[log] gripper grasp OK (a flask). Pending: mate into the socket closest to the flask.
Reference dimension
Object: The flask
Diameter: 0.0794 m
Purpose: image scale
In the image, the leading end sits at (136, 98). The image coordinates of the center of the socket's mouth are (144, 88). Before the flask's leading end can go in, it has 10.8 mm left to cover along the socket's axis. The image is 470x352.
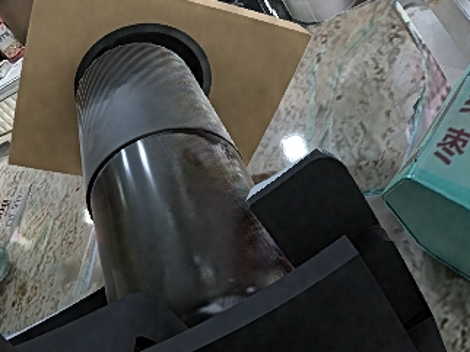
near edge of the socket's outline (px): (131, 33)
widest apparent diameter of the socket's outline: 122 px
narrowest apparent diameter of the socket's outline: 103 px
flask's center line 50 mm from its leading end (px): (151, 142)
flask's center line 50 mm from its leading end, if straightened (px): (147, 146)
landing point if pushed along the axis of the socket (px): (134, 90)

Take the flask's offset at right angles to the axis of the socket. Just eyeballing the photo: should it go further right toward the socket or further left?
It should go further right.

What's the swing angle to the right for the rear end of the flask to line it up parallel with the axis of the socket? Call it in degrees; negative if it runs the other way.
-3

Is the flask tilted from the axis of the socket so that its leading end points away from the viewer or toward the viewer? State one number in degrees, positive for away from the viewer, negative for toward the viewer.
2

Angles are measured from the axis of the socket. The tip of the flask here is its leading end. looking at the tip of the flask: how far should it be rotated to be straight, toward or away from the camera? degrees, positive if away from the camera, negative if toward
-2°
